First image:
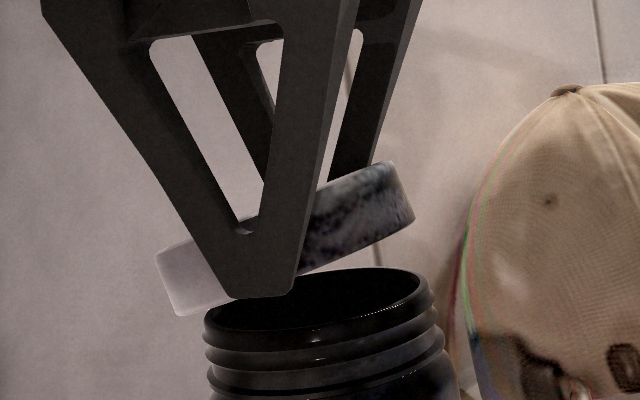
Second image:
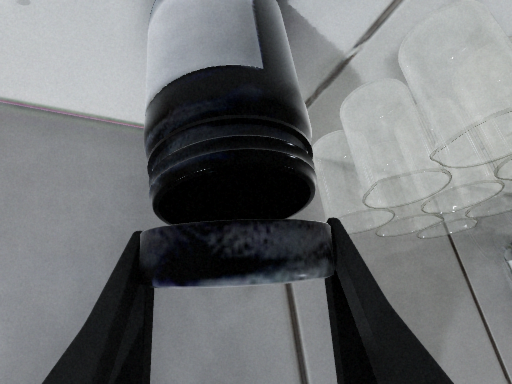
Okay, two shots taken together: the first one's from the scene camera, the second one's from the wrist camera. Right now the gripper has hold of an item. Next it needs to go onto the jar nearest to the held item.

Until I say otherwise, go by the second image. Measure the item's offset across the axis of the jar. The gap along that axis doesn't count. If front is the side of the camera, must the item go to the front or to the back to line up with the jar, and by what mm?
To the front, 3.7 mm.
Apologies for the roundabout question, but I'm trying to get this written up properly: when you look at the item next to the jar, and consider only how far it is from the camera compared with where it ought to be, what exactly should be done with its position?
Move it closer to the camera
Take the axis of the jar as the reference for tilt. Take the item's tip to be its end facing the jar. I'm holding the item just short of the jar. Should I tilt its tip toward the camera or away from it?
Away from the camera.
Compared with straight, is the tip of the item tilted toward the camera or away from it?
The tip is tilted 13.8° toward the camera.
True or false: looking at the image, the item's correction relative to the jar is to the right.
True
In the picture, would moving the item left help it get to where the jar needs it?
No
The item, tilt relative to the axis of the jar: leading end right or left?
right
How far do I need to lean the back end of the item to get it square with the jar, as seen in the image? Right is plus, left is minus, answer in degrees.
4.2°
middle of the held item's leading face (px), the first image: (296, 266)
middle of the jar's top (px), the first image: (315, 296)
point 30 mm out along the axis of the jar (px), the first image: (294, 179)
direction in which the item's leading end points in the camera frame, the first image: [0.37, 0.93, 0.02]
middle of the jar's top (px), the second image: (236, 206)
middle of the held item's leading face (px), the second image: (237, 231)
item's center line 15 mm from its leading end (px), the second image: (238, 274)
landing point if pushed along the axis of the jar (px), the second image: (234, 210)
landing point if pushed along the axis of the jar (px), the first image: (302, 297)
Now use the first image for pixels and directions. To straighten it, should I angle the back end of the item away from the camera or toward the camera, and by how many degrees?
Toward the camera, 8.3 degrees
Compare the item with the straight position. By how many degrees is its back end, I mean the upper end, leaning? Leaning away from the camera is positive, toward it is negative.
+8.3°
